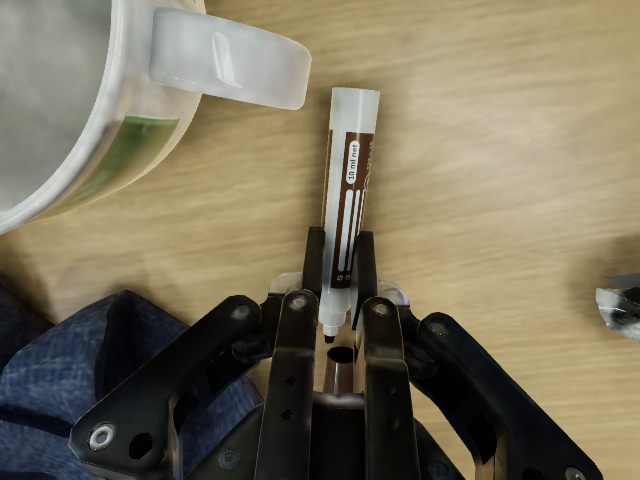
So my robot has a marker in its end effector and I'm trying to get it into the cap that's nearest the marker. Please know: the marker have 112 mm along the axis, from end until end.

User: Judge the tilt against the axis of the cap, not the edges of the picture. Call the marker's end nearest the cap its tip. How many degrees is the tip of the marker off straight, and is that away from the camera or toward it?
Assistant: 2°, away from the camera
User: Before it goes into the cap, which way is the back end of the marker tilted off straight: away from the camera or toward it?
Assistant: The back end is tilted 2° toward the camera.
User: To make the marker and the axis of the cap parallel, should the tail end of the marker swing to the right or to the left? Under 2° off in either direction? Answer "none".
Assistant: Left
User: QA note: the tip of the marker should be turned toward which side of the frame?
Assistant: Right
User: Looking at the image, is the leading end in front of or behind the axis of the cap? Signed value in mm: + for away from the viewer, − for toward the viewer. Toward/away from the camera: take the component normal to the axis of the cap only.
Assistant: 0.3
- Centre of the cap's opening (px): (342, 354)
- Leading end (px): (329, 344)
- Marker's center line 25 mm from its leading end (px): (334, 296)
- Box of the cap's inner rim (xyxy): [328, 346, 357, 362]
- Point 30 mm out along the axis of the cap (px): (345, 295)
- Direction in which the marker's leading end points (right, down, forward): [-0.09, 0.95, 0.31]
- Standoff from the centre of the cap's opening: 4.8 mm
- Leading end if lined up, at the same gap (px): (343, 345)
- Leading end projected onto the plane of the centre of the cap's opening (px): (329, 353)
